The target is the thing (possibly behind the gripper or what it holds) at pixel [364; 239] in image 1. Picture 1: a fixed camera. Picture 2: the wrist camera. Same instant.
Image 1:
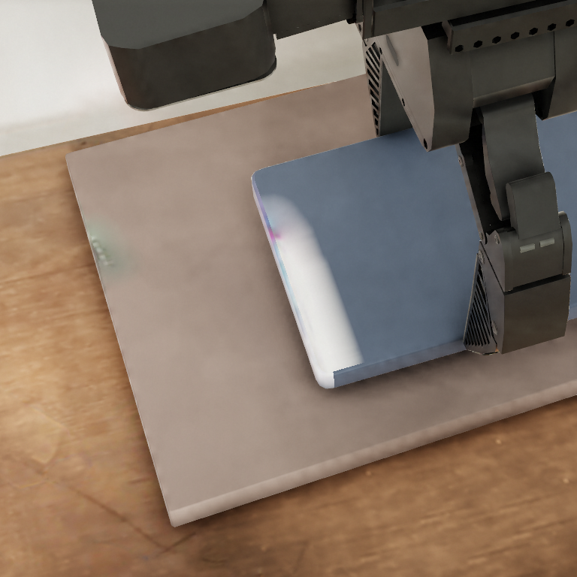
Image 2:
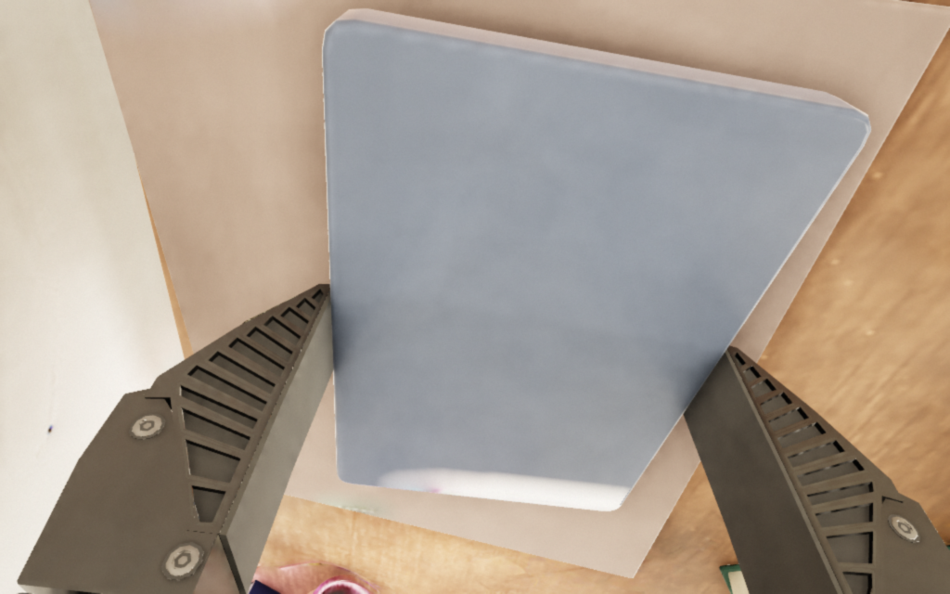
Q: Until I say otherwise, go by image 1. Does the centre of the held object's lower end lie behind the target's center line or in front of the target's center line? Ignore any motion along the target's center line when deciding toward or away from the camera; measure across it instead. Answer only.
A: in front

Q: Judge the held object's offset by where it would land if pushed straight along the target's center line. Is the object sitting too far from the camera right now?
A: No

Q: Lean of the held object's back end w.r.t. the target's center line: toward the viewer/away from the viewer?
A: toward

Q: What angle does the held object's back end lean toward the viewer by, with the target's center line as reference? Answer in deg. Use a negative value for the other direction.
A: 9

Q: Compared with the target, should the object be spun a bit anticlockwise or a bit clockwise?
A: anticlockwise
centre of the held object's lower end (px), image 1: [452, 238]
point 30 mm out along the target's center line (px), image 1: [364, 193]
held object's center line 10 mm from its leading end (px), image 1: [454, 225]
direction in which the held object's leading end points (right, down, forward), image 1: [0.05, 0.50, 0.87]
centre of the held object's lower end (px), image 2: [522, 326]
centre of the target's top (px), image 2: [442, 353]
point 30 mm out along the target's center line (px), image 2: [421, 417]
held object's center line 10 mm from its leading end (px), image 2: [523, 350]
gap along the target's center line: 15 mm
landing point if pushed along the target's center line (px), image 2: [526, 297]
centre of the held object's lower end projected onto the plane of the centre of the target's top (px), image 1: [450, 261]

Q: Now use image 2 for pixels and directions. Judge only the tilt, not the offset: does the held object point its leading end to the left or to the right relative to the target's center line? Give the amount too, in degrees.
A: 9° left

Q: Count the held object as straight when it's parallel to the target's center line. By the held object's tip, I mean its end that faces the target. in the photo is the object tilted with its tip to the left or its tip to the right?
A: left

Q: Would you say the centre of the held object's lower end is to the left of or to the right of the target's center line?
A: right

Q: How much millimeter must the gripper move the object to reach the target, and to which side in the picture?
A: 23 mm to the left
